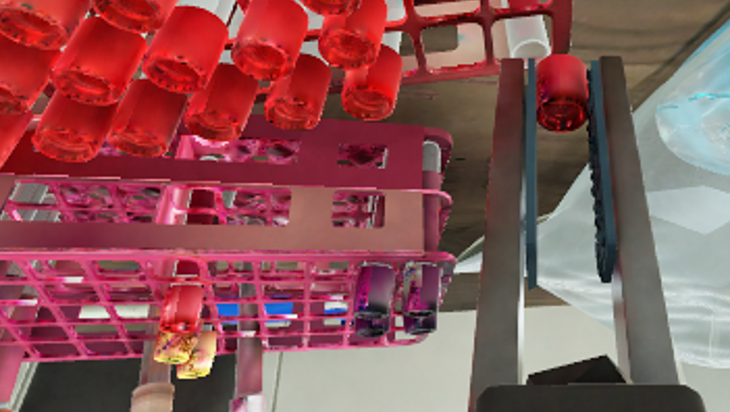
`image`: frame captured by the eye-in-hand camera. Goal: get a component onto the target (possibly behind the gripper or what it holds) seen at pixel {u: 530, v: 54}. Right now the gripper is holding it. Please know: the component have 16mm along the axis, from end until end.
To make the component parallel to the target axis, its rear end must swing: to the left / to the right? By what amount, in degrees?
8.5 deg right
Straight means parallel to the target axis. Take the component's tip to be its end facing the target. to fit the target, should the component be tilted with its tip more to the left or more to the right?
left
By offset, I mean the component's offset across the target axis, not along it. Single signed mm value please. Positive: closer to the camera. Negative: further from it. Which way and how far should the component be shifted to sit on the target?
4
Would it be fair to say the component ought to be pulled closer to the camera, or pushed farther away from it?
pulled
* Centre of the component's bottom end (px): (560, 71)
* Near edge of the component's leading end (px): (556, 53)
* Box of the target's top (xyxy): [510, 39, 551, 69]
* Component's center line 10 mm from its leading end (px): (561, 98)
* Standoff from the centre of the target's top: 5 mm
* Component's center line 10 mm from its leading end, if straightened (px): (567, 98)
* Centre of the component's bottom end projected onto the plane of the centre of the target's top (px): (556, 58)
